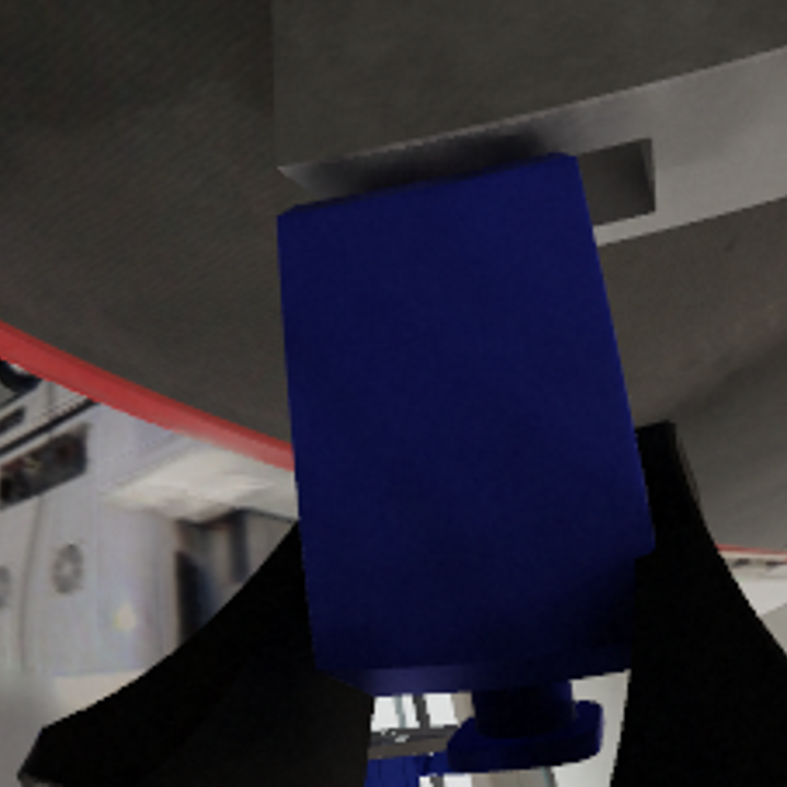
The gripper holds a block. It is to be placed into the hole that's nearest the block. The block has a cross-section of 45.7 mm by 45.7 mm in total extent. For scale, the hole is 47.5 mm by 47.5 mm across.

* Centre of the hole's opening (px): (533, 208)
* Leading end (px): (451, 220)
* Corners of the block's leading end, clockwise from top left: (277, 204), (570, 143), (588, 227), (364, 272)
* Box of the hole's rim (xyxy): [376, 136, 656, 258]
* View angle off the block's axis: 72 degrees
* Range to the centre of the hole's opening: 16.2 cm
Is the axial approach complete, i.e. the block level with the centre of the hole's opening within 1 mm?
No
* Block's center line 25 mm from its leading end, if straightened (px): (470, 363)
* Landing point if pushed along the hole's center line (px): (447, 191)
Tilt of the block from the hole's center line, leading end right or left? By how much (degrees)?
1 degree left
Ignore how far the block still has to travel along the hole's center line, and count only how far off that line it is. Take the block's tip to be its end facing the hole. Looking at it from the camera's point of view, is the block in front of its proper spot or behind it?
front
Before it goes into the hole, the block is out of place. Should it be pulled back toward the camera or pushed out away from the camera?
Pushed out
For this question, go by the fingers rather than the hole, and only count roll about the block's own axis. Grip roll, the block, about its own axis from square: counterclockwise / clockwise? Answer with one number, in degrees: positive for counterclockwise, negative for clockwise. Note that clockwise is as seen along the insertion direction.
-10
